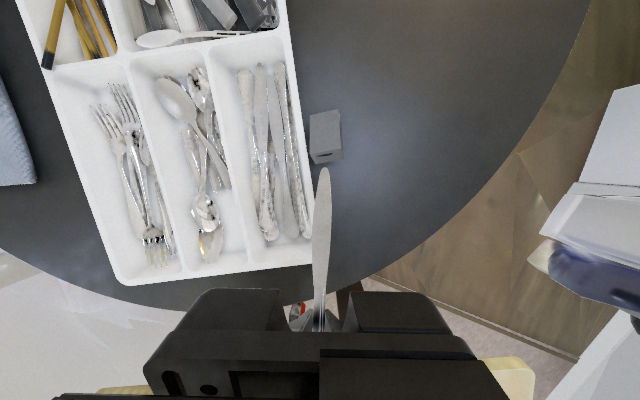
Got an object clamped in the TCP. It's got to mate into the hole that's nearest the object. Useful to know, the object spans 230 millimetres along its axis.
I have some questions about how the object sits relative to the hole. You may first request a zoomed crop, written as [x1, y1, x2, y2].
[280, 140, 390, 250]
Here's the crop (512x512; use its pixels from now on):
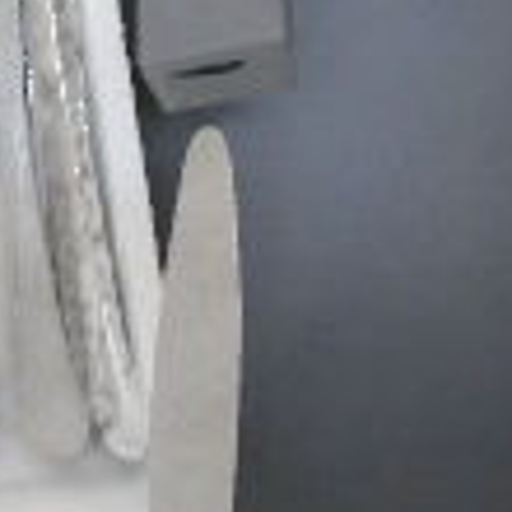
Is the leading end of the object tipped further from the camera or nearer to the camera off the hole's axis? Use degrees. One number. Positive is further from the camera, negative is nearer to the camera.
0
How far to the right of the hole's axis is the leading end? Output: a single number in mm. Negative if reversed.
0.2
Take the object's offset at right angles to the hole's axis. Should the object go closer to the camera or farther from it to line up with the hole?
Farther
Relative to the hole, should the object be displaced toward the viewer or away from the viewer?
Away from the viewer
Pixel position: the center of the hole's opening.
[205, 71]
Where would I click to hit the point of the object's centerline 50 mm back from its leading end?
[200, 341]
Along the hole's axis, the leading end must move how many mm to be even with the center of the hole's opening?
18.8 mm
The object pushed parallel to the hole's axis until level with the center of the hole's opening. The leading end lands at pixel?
[206, 56]
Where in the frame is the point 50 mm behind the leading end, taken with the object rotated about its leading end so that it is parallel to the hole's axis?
[214, 342]
